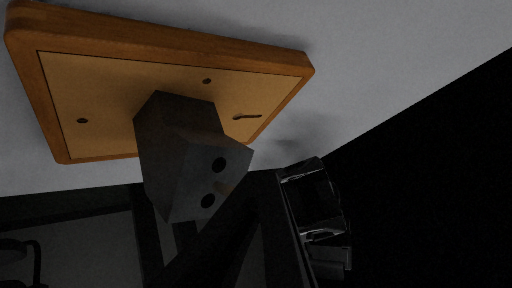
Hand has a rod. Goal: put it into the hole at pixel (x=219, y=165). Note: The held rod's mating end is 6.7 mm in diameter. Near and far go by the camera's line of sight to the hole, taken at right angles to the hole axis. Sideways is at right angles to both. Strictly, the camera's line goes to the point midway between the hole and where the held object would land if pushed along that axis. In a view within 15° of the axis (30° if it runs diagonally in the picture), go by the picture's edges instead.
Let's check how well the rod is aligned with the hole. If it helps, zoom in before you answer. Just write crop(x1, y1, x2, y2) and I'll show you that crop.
crop(170, 140, 270, 240)
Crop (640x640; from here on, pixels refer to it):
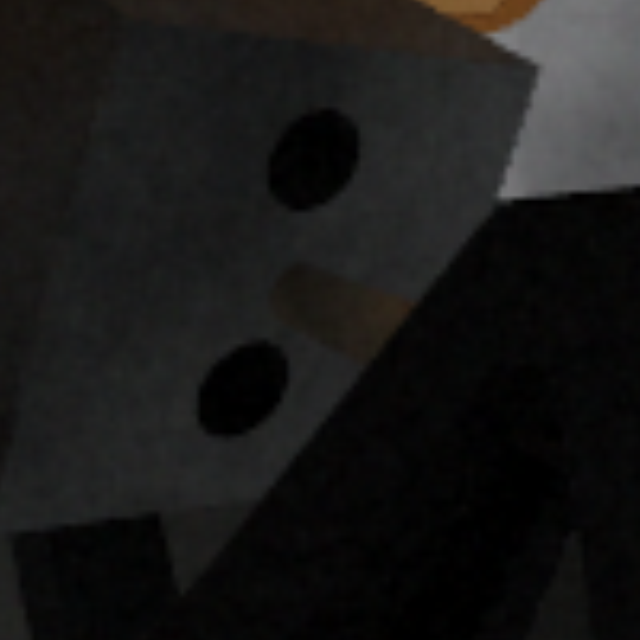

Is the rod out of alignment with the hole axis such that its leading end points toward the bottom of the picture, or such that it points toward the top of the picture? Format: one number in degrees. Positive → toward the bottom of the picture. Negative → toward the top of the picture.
+12

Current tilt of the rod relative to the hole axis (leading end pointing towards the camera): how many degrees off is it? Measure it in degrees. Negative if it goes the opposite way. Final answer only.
+1

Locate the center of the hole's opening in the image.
(315, 160)

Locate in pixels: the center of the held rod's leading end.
(292, 293)

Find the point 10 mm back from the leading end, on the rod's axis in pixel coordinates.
(380, 331)

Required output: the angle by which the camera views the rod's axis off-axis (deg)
46

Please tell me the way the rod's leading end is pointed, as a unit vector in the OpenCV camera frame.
[-0.77, -0.18, 0.61]

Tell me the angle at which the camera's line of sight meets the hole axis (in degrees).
42

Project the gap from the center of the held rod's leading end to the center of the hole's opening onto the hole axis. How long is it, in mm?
6.2 mm

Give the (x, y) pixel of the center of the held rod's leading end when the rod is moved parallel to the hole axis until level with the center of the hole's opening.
(252, 258)

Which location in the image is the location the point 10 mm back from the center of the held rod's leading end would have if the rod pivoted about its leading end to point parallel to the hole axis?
(363, 353)

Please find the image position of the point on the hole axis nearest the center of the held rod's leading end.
(357, 190)
